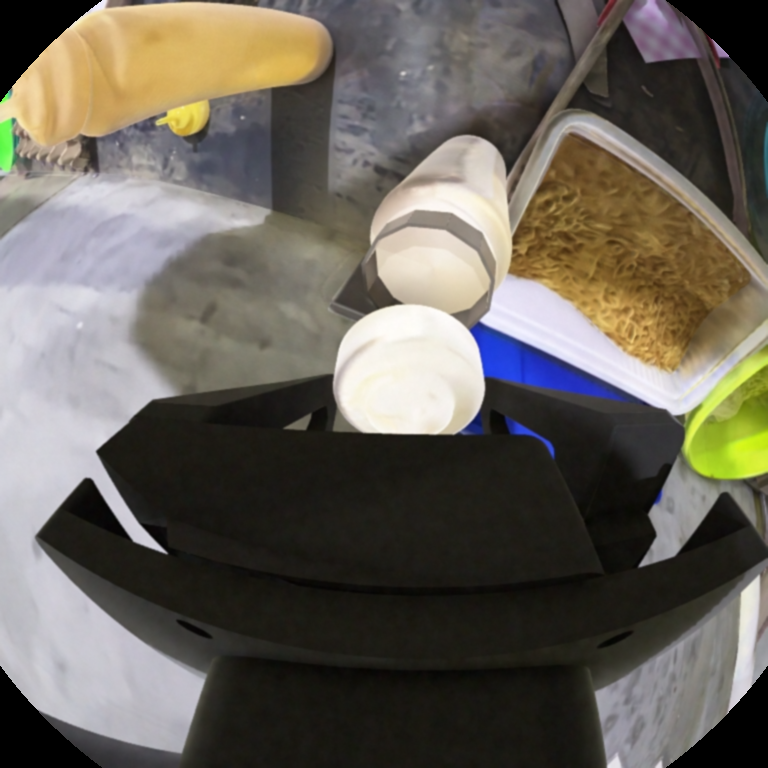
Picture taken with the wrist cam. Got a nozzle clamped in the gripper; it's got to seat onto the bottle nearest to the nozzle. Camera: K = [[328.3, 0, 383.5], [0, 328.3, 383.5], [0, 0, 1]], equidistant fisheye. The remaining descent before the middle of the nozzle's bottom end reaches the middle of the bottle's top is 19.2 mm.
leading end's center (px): x=409, y=366
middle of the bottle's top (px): x=425, y=286
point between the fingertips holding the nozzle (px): x=408, y=391
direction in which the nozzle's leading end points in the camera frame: [0.05, -0.73, 0.68]
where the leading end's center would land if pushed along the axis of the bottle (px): x=420, y=333
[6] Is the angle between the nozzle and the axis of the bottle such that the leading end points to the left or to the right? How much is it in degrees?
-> left, 12.8°
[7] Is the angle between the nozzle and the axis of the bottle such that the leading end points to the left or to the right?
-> left
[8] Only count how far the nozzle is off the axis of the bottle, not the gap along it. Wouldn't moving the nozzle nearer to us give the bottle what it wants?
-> Yes
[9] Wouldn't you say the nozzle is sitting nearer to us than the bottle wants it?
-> No
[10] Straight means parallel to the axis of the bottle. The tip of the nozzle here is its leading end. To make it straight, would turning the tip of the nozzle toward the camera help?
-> Yes
